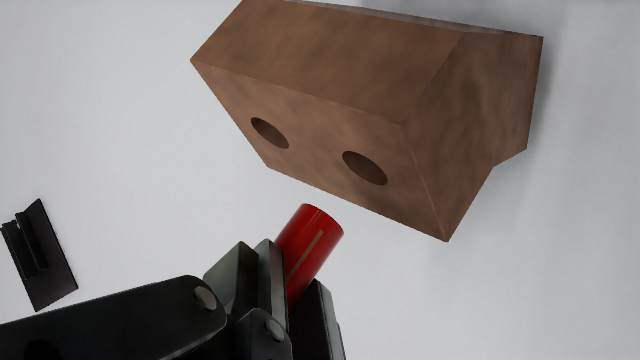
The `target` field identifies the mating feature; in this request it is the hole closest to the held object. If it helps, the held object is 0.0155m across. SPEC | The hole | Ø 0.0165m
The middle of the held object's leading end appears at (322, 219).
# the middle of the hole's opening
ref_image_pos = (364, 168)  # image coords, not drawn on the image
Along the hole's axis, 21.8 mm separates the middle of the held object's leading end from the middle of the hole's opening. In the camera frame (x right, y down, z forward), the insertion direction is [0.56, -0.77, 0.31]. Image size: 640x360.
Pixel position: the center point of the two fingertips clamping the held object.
(272, 282)
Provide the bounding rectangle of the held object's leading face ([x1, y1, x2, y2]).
[300, 202, 344, 235]
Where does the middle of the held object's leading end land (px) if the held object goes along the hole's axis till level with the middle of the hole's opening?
(362, 162)
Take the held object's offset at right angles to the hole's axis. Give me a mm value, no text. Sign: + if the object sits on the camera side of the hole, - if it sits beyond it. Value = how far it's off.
3
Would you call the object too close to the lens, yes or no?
Yes
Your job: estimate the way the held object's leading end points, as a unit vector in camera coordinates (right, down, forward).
[0.56, -0.76, 0.32]
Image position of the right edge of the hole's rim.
(386, 183)
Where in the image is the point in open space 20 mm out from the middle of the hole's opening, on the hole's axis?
(329, 219)
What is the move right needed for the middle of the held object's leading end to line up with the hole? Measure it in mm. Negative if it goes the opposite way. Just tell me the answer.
2
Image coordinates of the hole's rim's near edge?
(370, 159)
